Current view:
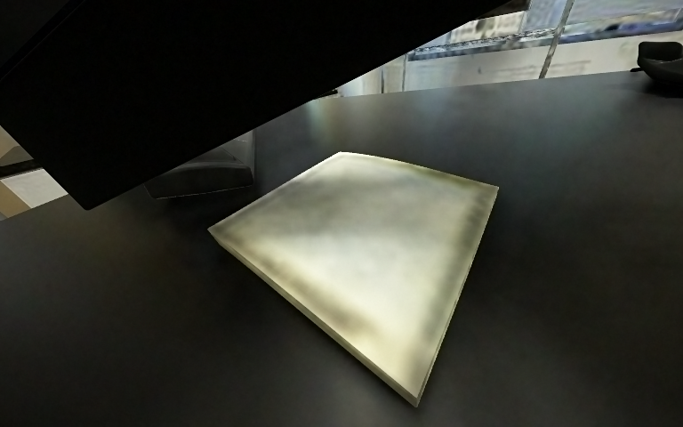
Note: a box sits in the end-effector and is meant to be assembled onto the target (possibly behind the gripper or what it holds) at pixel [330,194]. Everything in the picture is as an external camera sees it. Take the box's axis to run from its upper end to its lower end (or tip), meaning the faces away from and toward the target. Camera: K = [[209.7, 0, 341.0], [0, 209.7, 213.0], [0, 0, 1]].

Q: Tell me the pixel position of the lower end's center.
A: (311, 98)
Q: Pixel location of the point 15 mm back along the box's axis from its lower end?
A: (284, 37)
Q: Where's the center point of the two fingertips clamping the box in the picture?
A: (407, 10)
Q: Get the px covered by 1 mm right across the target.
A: 2.6
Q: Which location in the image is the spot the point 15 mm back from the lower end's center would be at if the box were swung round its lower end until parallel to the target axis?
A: (298, 31)
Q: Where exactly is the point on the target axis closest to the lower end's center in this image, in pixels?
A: (312, 97)
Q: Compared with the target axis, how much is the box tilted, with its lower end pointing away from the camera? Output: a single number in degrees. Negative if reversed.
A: -5.2
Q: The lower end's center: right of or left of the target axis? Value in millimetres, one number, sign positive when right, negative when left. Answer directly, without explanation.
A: -0.4
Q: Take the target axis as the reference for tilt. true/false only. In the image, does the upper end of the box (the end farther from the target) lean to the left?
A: true
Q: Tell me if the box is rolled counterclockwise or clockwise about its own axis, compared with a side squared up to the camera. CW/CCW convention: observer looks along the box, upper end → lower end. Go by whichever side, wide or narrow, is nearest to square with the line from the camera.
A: Clockwise
